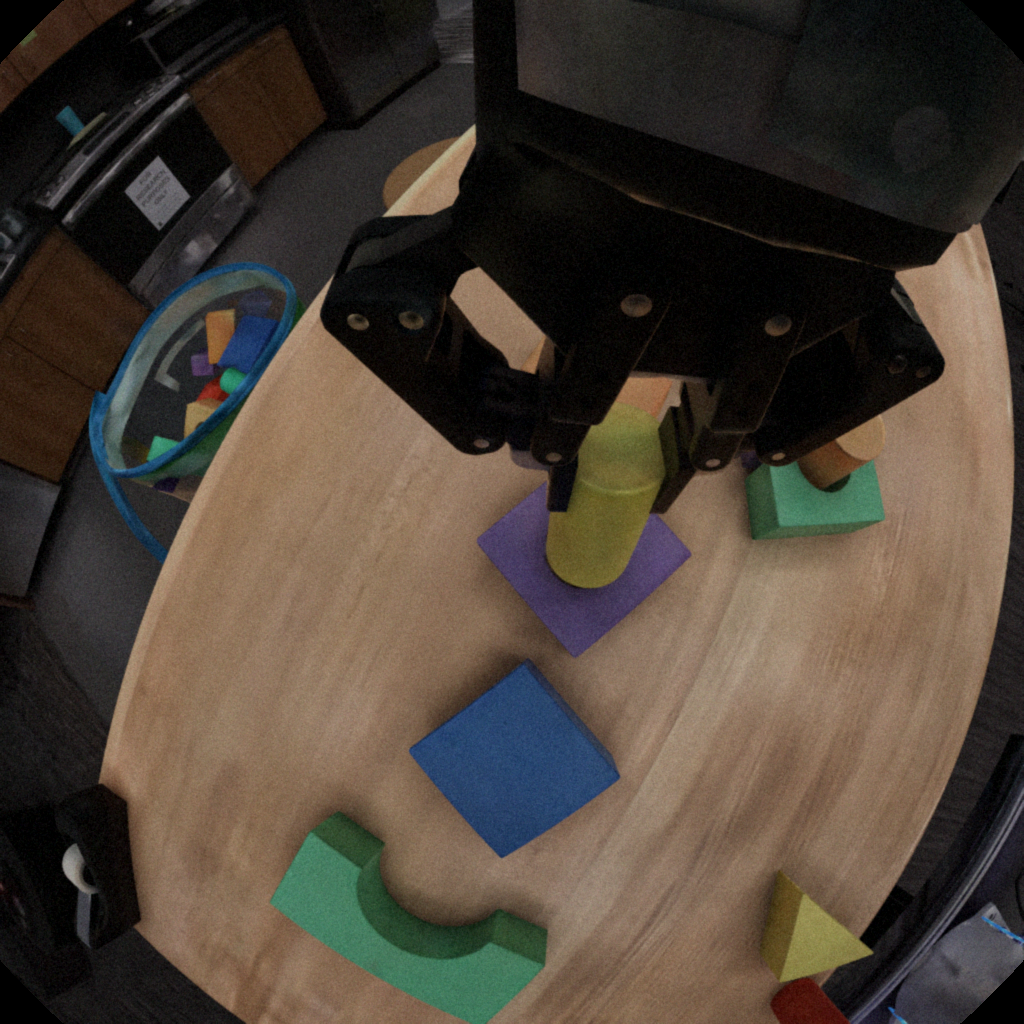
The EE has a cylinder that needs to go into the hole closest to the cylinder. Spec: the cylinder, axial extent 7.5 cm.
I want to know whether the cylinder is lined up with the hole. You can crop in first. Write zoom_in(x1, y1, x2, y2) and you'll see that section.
zoom_in(460, 420, 690, 650)
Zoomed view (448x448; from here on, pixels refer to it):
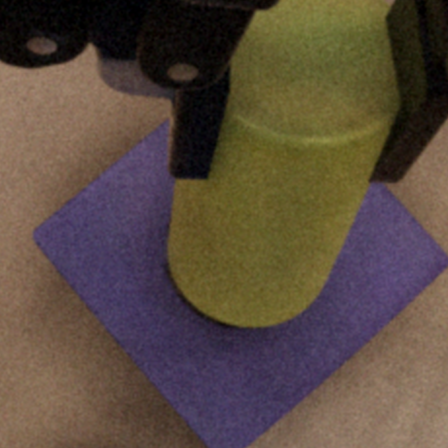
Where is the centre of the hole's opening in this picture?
[242, 248]
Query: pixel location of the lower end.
[249, 253]
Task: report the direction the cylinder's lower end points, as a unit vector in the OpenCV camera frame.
[0.01, 0.52, 0.85]
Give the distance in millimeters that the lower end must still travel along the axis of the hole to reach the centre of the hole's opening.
Can't tell exactly from nearly end-on: about 1 to 25 mm. A side view would settle it.
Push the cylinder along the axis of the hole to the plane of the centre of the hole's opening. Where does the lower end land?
[246, 259]
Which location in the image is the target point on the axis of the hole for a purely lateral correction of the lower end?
[244, 241]
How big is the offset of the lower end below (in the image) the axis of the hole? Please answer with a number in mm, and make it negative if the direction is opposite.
+3
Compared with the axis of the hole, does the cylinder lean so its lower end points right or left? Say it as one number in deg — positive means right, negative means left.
-5
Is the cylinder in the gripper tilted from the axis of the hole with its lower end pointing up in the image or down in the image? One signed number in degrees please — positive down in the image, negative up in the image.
+18
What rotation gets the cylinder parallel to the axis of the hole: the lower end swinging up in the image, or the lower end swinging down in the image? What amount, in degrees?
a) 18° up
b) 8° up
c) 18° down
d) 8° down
a
